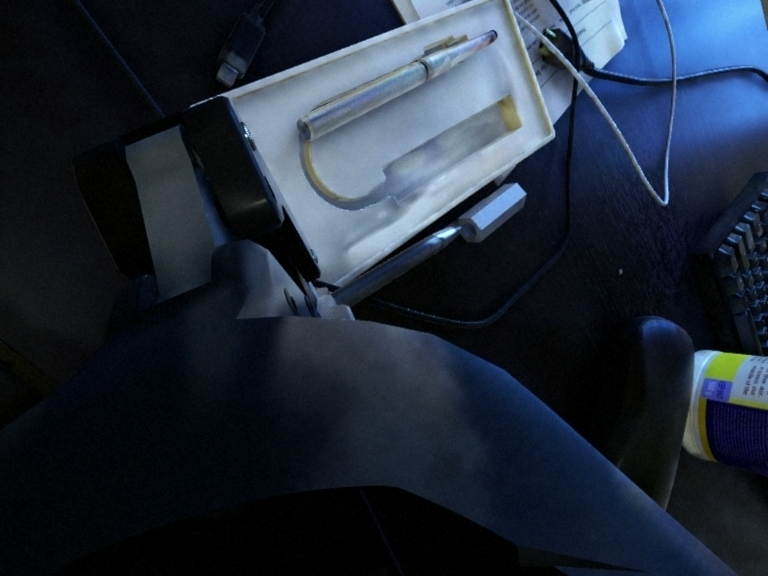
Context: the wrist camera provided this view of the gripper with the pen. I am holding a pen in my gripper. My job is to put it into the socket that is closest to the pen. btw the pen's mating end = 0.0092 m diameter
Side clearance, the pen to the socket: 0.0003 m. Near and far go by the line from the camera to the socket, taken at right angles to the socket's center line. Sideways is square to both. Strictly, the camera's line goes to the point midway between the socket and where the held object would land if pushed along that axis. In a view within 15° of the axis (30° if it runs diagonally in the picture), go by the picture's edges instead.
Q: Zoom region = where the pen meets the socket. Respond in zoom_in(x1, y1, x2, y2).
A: zoom_in(410, 180, 510, 280)
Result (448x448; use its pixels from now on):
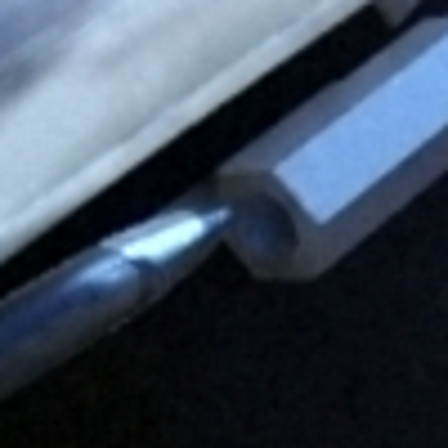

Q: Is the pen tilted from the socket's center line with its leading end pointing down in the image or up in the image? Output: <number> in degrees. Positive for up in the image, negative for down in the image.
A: -4

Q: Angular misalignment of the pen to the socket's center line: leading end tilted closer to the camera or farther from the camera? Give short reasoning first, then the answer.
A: Leading end at x=218, y=217
30 mm back along its center line: x=65, y=310
If it were straight, that would be at x=55, y=342
The difference has a component of 23.6 px closer to the camera
At about 5.1 px/mm, that's 23.6 / 5.1 = 4.6 mm
Its rear end leans asin(4.6 / 30) = 9° that way, so its leading end points farther from the camera
Answer: farther
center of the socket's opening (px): x=265, y=227
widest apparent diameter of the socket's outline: 80 px
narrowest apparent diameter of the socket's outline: 54 px
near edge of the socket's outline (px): x=287, y=210
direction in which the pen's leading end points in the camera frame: [0.68, -0.43, 0.60]
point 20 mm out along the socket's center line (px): x=161, y=308
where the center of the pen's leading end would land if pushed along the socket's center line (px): x=242, y=199
